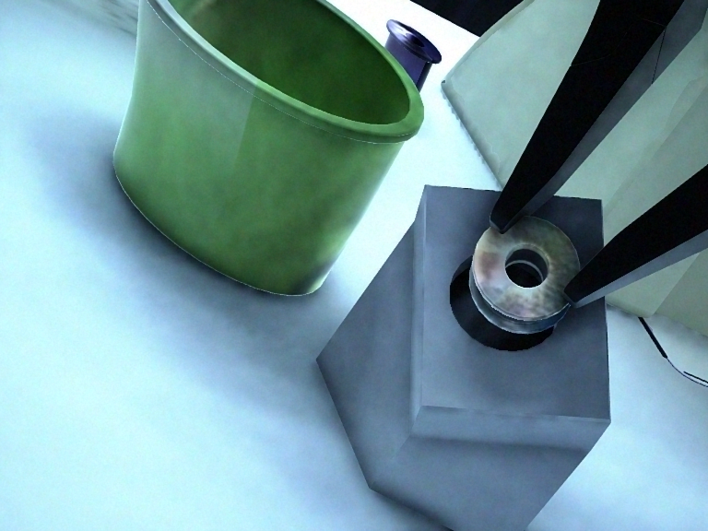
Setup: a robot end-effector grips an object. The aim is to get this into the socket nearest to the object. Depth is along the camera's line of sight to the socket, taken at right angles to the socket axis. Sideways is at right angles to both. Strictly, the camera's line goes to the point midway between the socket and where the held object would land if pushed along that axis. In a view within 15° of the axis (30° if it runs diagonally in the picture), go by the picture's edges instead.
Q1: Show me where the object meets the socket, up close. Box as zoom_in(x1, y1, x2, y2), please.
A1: zoom_in(400, 210, 650, 460)
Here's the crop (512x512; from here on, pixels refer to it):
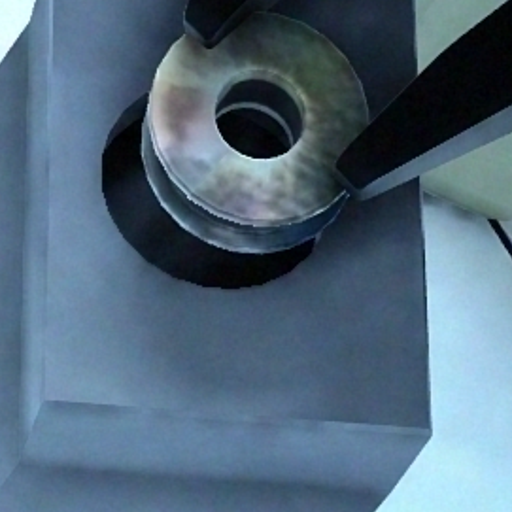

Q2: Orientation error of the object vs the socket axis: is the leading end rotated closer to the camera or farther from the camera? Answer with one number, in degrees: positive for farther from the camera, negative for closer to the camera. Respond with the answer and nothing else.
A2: 8

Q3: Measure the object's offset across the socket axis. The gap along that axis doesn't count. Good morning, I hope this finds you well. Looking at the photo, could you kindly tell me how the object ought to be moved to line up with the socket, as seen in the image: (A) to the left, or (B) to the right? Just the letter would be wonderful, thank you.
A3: A

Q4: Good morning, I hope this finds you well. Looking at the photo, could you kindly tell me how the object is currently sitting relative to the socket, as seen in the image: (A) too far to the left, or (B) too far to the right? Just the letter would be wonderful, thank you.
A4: B

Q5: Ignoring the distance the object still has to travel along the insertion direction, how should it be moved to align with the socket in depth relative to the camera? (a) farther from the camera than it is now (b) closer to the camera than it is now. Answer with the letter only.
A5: b

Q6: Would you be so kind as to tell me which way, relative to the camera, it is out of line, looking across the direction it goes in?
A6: Away from the camera
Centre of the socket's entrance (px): (216, 181)
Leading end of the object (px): (247, 149)
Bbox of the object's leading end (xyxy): [140, 46, 354, 254]
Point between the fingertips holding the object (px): (277, 118)
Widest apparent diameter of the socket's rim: 237 px
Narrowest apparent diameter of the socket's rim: 205 px
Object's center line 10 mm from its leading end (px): (267, 120)
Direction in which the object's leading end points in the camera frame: [-0.09, 0.31, 0.95]
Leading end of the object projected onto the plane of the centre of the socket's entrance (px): (238, 169)
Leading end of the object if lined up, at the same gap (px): (225, 161)
